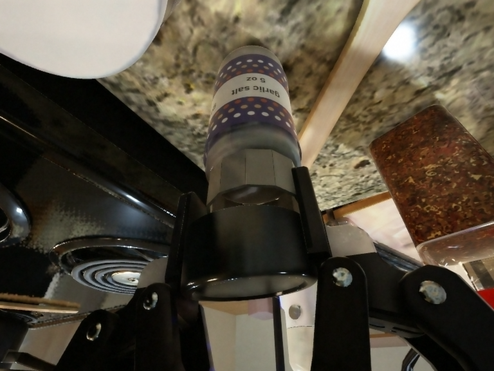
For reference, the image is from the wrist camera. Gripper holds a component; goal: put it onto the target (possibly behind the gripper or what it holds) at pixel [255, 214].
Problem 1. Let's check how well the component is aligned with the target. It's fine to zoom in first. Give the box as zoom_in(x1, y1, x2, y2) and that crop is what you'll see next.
zoom_in(130, 140, 360, 370)
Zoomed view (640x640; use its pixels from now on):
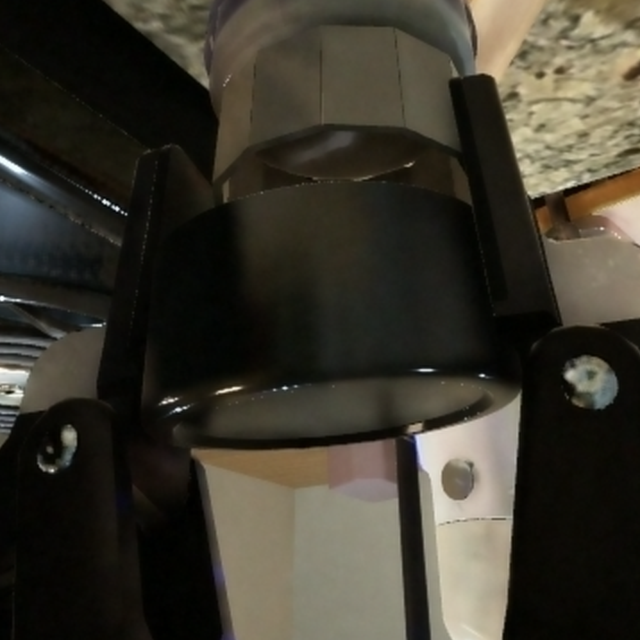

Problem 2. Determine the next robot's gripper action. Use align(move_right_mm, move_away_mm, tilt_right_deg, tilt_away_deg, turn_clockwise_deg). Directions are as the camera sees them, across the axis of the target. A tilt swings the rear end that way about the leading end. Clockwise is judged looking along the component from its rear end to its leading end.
align(3.2, 0.5, -3, -6, 0)
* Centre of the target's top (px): [347, 207]
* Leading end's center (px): [326, 254]
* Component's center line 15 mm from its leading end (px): [333, 369]
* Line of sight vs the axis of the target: 59 deg
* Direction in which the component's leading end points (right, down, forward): [-0.06, -0.84, 0.54]
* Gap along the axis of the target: 7.7 mm
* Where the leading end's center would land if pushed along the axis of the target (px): [325, 206]
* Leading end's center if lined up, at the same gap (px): [349, 255]
